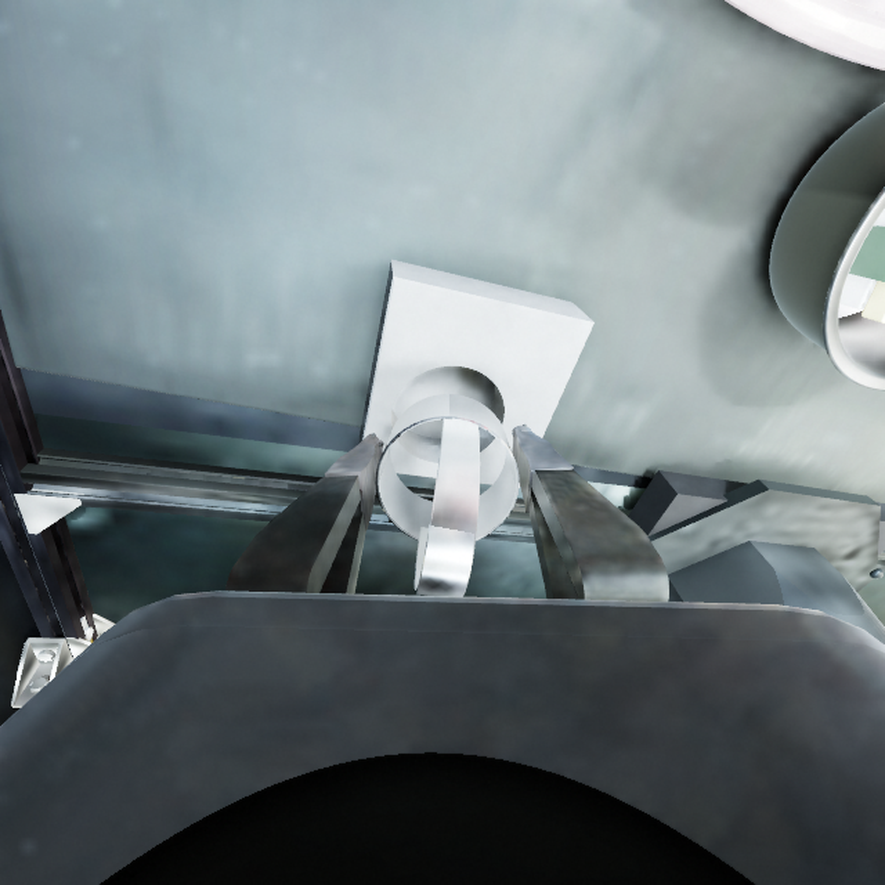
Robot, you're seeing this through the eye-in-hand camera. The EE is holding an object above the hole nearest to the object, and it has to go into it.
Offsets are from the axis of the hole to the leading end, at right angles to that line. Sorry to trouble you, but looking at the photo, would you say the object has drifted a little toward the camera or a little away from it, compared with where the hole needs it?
toward
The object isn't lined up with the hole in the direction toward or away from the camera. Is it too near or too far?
Too near
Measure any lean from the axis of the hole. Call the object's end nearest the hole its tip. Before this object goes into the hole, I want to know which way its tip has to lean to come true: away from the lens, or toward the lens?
Toward the lens
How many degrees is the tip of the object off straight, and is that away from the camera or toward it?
16°, away from the camera
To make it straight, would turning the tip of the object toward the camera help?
Yes
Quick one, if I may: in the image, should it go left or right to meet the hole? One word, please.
right
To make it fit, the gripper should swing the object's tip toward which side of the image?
Left
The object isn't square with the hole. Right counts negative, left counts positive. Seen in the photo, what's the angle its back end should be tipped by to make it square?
-5°
